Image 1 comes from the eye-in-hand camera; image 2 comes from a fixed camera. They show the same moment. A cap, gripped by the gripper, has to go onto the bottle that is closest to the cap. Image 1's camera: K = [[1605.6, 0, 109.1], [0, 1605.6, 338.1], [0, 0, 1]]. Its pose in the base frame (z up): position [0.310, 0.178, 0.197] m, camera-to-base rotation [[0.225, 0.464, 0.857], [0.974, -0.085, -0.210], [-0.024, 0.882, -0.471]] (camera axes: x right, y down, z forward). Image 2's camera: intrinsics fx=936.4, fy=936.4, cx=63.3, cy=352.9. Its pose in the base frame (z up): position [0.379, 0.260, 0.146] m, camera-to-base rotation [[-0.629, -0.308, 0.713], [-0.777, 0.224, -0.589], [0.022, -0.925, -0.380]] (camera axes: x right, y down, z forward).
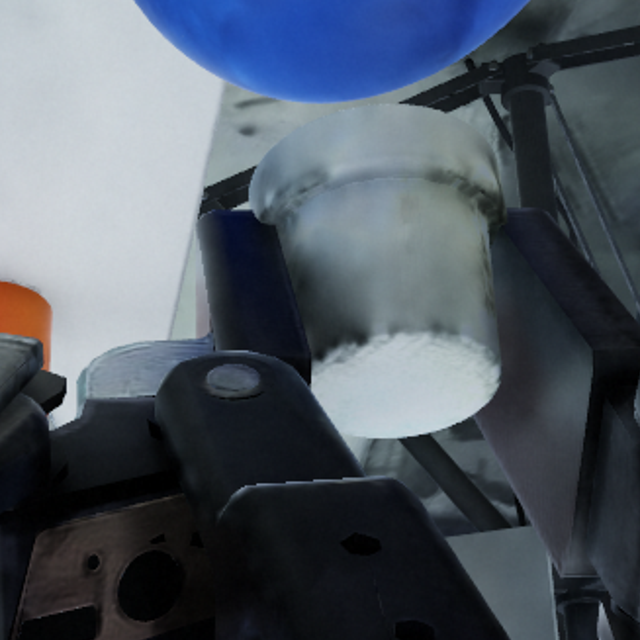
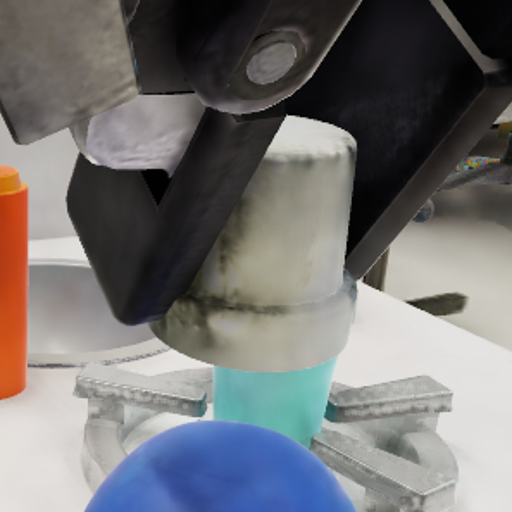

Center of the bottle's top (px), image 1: (367, 57)
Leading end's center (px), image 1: (372, 184)
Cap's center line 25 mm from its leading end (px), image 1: (399, 391)
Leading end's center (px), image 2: (245, 325)
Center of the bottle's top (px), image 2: (222, 443)
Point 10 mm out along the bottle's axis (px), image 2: (229, 376)
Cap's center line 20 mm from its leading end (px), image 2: (266, 172)
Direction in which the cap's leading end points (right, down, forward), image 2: [-0.03, 0.88, 0.47]
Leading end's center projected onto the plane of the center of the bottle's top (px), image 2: (232, 447)
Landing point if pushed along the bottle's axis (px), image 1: (363, 48)

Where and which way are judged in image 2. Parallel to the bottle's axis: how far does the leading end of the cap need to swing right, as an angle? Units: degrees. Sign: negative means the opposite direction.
2

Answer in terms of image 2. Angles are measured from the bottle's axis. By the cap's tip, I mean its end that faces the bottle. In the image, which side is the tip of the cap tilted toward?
Left

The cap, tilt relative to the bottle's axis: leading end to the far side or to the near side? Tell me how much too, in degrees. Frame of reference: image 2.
Far side, 6 degrees

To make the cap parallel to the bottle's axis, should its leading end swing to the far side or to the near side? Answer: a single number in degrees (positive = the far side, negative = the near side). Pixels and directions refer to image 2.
-6

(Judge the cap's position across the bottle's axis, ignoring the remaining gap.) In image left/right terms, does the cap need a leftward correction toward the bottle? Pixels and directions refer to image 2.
Yes

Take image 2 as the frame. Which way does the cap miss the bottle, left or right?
right

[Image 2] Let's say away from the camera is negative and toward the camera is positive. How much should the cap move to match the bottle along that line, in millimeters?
-0.8 mm

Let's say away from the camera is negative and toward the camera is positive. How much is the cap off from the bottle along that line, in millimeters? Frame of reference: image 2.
+0.8 mm
